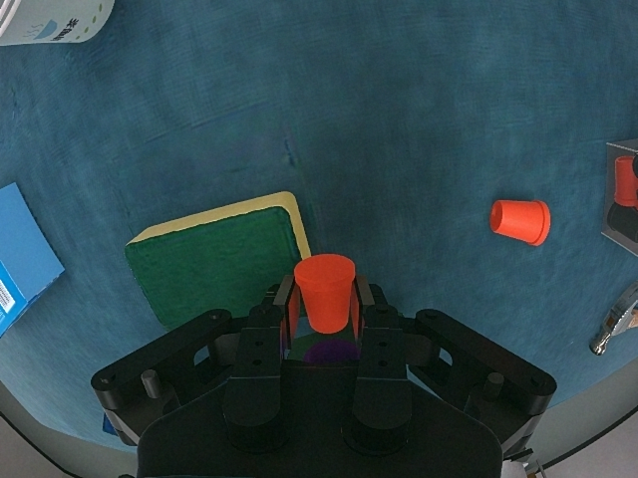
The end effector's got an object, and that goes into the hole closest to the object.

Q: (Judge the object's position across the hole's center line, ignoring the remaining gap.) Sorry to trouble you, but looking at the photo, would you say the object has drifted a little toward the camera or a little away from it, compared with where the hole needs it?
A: away
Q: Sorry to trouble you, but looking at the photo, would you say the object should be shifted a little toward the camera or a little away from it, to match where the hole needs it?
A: toward
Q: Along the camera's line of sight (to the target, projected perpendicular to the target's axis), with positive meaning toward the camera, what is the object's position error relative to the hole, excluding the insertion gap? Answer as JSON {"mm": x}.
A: {"mm": -11}
